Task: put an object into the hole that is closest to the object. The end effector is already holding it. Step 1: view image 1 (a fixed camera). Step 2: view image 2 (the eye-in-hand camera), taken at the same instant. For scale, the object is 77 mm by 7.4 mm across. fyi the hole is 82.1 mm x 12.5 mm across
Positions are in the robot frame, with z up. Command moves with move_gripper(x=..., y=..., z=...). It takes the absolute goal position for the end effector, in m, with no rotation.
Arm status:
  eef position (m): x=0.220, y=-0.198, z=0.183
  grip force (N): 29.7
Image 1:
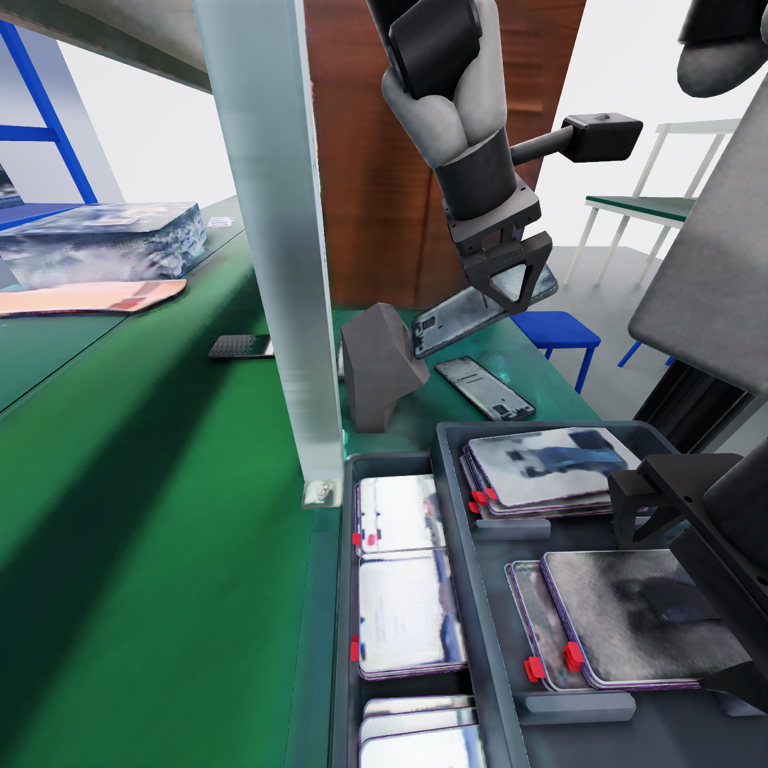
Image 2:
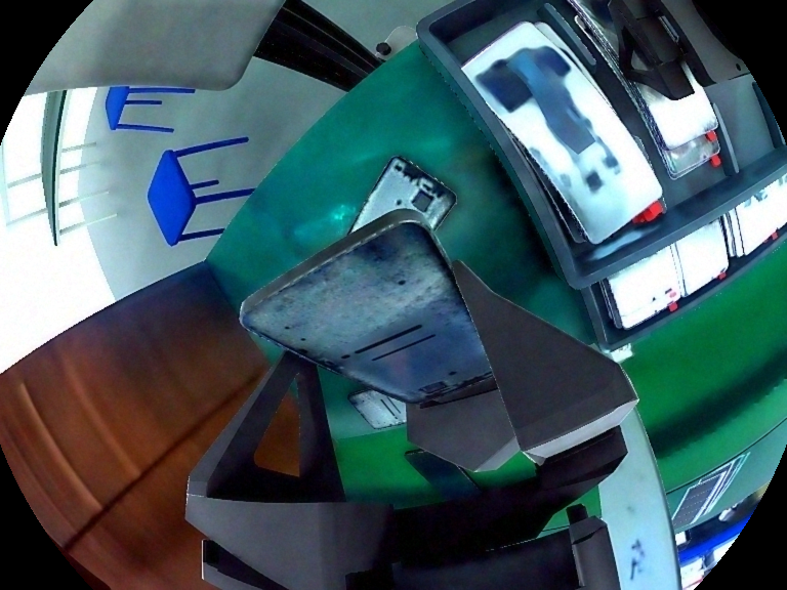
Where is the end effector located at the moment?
x=0.220, y=-0.198, z=0.183
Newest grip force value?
29.7 N
